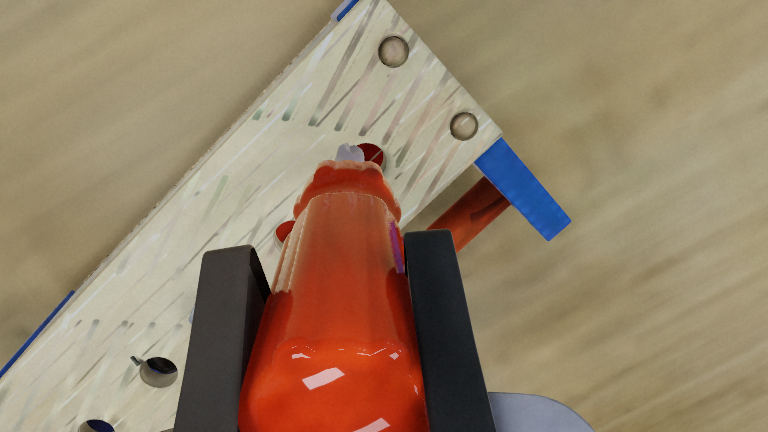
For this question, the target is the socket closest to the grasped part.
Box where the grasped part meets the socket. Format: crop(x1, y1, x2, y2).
crop(280, 90, 410, 220)
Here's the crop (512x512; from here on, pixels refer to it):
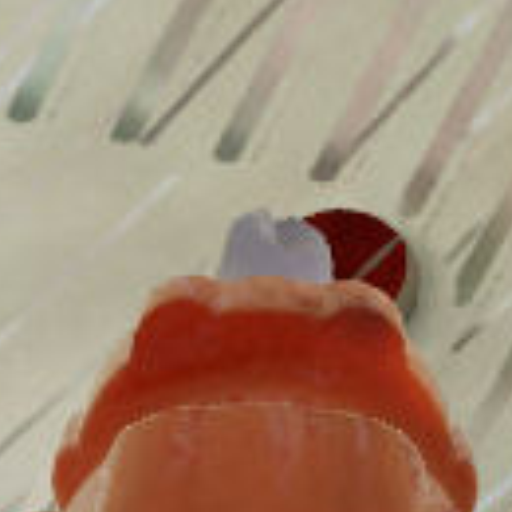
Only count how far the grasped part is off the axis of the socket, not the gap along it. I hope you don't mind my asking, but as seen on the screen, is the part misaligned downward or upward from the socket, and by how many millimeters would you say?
Upward, 8.0 mm
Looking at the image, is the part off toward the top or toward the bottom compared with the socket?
It's off toward the top of the image.
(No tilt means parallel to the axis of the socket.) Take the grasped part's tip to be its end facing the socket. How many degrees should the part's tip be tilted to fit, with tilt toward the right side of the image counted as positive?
-3°
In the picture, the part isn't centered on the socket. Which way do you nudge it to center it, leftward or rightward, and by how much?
Rightward, 6.8 mm
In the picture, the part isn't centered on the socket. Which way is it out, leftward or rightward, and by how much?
Leftward, 6.8 mm
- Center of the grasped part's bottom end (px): [271, 234]
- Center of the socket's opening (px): [339, 286]
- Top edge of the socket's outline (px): [338, 208]
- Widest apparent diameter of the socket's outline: 157 px
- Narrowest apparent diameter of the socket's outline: 150 px
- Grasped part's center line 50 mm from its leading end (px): [269, 423]
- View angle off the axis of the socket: 16°
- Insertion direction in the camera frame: [-0.11, -0.35, 0.93]
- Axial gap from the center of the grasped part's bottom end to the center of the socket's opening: 12.1 mm
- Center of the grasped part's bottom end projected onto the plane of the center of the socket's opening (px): [264, 204]
